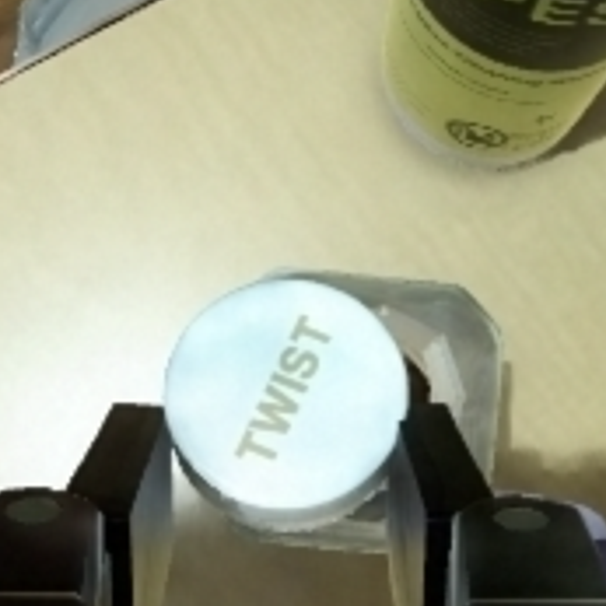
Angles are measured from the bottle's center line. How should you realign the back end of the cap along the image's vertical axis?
Tilt it down

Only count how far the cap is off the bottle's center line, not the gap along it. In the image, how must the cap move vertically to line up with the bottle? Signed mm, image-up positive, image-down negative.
+5 mm

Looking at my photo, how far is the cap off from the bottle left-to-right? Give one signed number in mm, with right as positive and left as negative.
-14 mm
